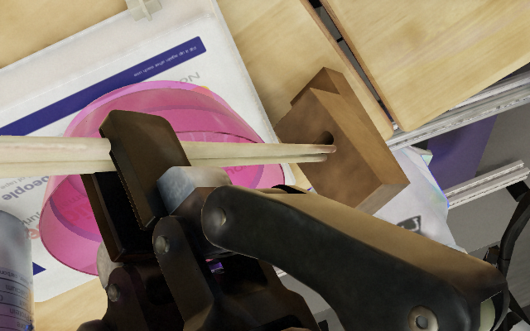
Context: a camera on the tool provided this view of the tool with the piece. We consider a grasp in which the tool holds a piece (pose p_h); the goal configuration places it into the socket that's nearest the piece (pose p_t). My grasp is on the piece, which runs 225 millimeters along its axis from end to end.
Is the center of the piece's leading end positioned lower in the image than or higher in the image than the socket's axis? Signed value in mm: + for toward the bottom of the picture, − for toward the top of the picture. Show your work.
Leading end at x=329, y=153, socket at x=321, y=143
Gap along the axis ≈ 6.9 mm
Pushed straight in, it lands at x=336, y=153
Its miss has a component of 8.7 px toward the bottom of the picture
Scale that way ≈ 1.92 px/mm
Offset = 8.7 / 1.92 = 4.5 mm
So: 4.5

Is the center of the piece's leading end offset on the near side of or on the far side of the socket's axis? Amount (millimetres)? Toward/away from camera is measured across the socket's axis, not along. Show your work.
Leading end at x=329, y=153, socket at x=321, y=143
Gap along the axis ≈ 6.9 mm
Pushed straight in, it lands at x=336, y=153
Its miss has a component of 14.9 px to the near side
Scale that way ≈ 1.67 px/mm
Offset = 14.9 / 1.67 = 8.9 mm
So: 8.9 mm to the near side

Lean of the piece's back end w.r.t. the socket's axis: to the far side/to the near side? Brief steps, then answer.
If it were straight, the piece would be seen about 31° from end-on
It's seen about 28° from end-on
Its back end leans 31 - 28 = 3° to the near side, so its leading end points to the far side
So: near side

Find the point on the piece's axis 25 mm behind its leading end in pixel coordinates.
x=304, y=153

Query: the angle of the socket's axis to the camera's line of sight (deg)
31

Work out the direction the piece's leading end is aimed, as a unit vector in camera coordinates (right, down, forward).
[0.58, -0.02, 0.82]

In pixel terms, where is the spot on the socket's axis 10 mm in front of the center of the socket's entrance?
x=311, y=143
